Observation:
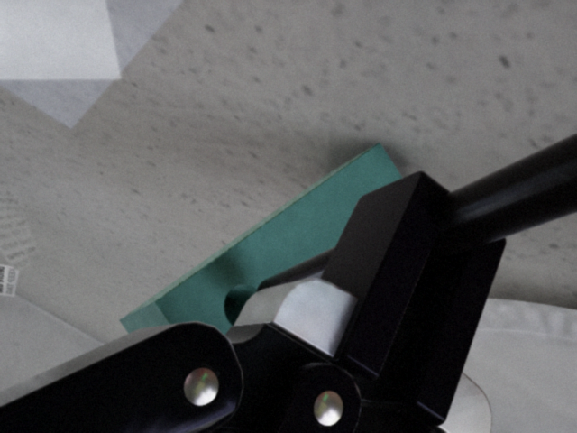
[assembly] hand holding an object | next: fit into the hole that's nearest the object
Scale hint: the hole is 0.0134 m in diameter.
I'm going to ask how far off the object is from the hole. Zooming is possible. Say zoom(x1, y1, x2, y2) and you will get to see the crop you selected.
zoom(190, 240, 300, 350)
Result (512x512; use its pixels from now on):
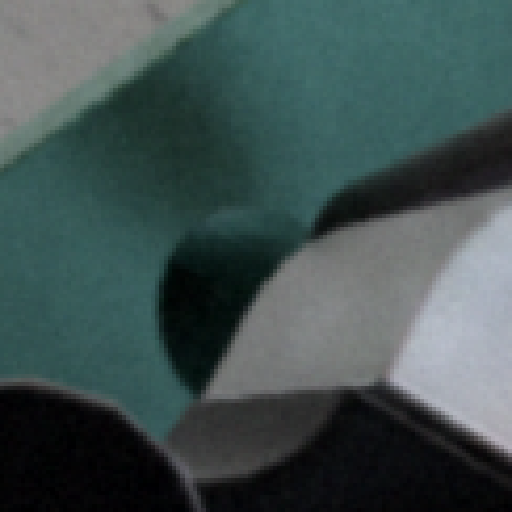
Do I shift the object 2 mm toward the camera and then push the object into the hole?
Yes. It's already straight, so go ahead.
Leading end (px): x=373, y=271
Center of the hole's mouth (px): x=256, y=314
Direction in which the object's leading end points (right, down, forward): [-0.49, 0.30, 0.82]
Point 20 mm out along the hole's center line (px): x=417, y=257
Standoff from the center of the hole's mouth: 11 mm
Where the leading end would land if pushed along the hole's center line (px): x=288, y=302
